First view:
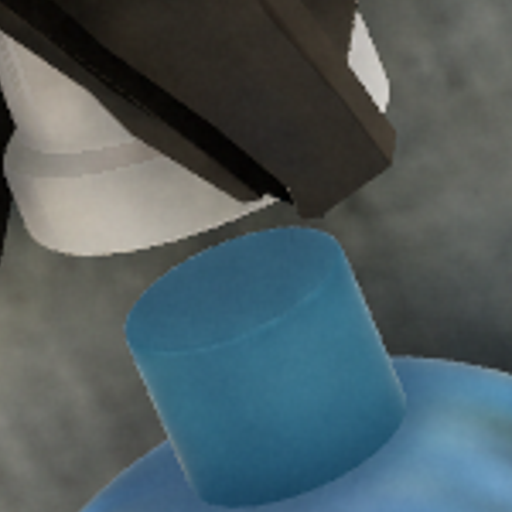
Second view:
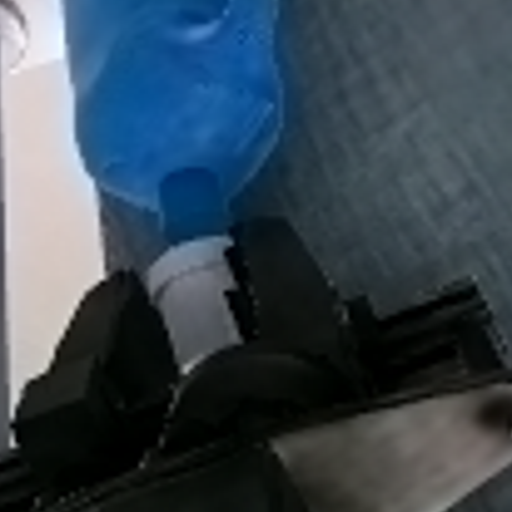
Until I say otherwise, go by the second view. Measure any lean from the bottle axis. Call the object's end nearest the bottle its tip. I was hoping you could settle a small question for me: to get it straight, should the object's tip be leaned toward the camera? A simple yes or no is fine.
No
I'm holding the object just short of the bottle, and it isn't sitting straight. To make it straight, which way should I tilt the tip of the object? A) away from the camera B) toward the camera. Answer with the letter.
A
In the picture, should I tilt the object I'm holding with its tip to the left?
No
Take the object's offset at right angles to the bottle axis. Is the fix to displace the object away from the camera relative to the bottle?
No
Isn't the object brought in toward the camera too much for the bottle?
No
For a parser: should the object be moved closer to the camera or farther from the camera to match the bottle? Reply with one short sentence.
It should be moved closer to the camera.
